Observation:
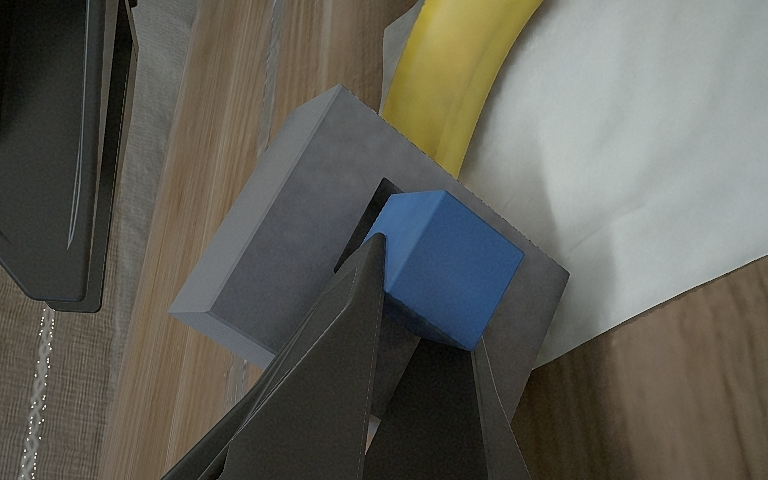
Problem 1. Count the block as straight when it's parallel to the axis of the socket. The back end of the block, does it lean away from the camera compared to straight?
No
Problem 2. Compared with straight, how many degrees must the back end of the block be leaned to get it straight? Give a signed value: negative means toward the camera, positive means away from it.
+6°
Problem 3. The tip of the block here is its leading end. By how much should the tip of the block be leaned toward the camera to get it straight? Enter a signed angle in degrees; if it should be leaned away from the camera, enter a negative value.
6°
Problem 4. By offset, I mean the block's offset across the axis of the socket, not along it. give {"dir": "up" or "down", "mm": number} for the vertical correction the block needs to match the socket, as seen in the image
{"dir": "up", "mm": 3.1}
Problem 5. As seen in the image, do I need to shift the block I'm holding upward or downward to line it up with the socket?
upward
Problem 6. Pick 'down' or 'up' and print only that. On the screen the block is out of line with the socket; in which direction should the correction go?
up
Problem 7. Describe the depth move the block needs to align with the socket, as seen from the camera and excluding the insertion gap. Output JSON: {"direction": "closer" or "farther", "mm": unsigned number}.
{"direction": "farther", "mm": 0.9}
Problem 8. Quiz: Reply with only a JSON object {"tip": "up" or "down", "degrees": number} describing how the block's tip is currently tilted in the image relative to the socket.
{"tip": "up", "degrees": 6}
